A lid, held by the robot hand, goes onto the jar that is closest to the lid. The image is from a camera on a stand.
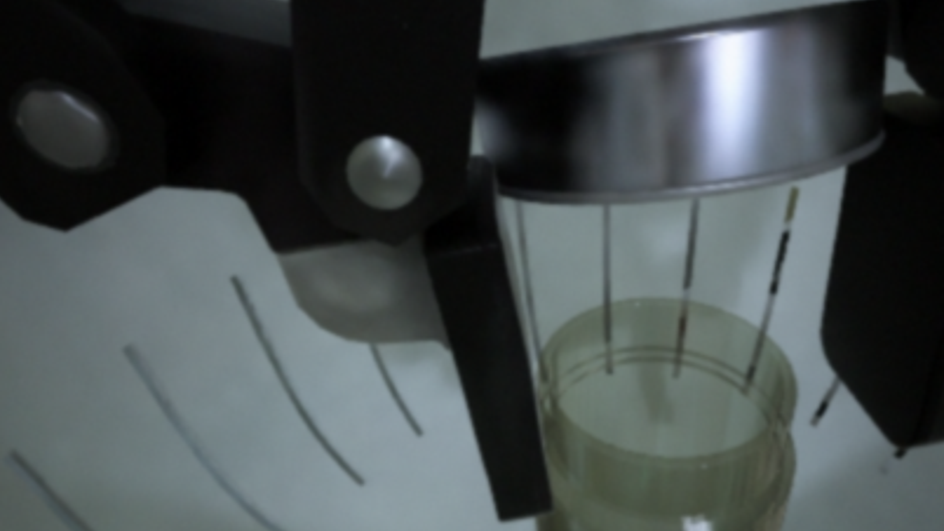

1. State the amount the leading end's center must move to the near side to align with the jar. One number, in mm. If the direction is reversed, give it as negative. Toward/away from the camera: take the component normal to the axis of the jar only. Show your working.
Leading end at (671, 154), jar at (663, 366)
Gap along the axis ≈ 33.5 mm
Pushed straight on, it lands at (656, 369)
Its miss has a component of 3.5 px to the near side
Scale that way ≈ 4.27 px/mm
Offset = 3.5 / 4.27 = 0.8 mm
So: -0.8
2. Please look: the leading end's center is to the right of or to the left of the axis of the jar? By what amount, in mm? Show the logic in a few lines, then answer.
Leading end at (671, 154), jar at (663, 366)
Gap along the axis ≈ 33.5 mm
Pushed straight on, it lands at (656, 369)
Its miss has a component of 5.9 px left
Scale that way ≈ 6.71 px/mm
Offset = 5.9 / 6.71 = 0.9 mm
So: 0.9 mm left
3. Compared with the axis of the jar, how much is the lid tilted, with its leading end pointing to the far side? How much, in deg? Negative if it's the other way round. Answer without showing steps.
-9
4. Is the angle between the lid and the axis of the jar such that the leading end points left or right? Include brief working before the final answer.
Leading end at (671, 154)
10 mm back along its center line: (665, 66)
If it were straight, that would be at (677, 67)
The difference has a component of 12.5 px left
At about 9.08 px/mm, that's 12.5 / 9.08 = 1.4 mm
Its top leans asin(1.4 / 10) = 8° that way, so its leading end points right
So: Right
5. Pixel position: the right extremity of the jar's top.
(797, 378)
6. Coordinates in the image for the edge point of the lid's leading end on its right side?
(876, 132)
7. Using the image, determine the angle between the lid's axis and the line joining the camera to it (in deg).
80
